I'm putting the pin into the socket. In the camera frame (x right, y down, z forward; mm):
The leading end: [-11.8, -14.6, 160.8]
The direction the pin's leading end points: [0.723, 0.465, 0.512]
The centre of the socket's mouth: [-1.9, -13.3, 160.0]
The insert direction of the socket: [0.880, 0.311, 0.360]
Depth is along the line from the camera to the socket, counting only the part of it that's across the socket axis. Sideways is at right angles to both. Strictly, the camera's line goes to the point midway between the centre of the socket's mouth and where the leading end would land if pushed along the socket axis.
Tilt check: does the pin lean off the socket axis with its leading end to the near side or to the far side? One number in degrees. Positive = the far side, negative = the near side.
10
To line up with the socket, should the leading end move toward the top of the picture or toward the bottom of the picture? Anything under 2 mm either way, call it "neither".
up
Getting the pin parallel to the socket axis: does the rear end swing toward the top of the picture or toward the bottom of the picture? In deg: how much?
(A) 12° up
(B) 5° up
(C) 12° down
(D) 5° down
C
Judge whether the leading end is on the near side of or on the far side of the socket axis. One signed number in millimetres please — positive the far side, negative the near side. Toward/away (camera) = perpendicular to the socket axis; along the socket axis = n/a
4.1
